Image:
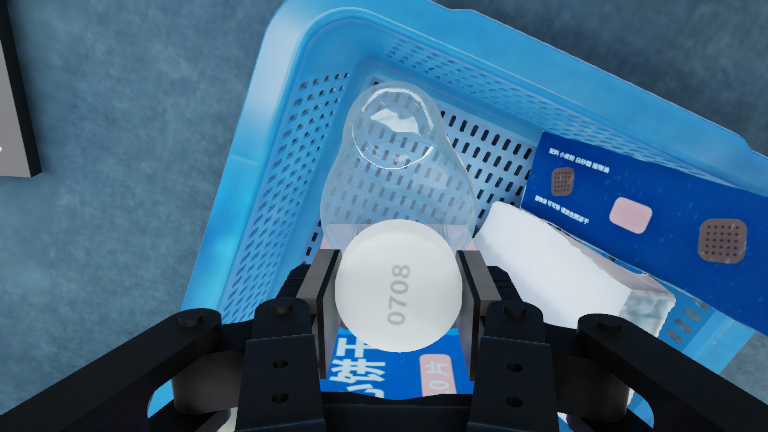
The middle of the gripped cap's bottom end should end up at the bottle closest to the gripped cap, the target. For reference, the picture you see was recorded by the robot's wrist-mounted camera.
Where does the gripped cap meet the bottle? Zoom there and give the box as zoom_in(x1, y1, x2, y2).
zoom_in(320, 190, 520, 390)
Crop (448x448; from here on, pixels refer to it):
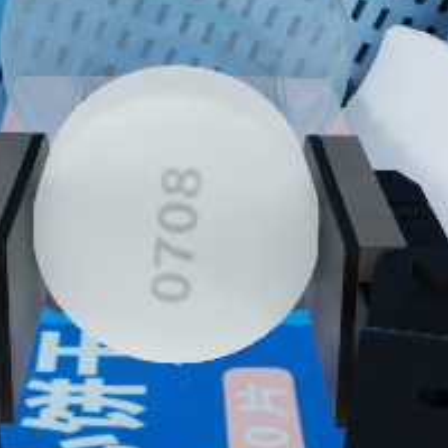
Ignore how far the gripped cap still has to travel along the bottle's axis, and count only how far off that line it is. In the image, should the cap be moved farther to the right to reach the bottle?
Yes
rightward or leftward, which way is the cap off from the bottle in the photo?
leftward
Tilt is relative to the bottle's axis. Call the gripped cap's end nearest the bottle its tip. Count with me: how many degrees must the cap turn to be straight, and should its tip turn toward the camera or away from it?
9.9 degrees, toward the camera.
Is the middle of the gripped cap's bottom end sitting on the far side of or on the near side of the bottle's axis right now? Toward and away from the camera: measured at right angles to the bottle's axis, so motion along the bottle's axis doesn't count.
far side
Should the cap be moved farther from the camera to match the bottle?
No
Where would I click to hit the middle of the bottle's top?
(180, 151)
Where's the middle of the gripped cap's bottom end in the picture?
(176, 189)
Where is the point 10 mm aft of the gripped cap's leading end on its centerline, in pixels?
(176, 216)
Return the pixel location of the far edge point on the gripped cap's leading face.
(179, 309)
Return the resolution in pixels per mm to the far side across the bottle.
6.3
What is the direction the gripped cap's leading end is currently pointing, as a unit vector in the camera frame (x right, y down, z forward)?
[0.03, -0.24, 0.97]
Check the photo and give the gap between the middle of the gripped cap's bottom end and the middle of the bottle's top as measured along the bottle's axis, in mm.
6.0
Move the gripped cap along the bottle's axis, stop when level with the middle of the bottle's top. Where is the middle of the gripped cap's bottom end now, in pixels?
(175, 167)
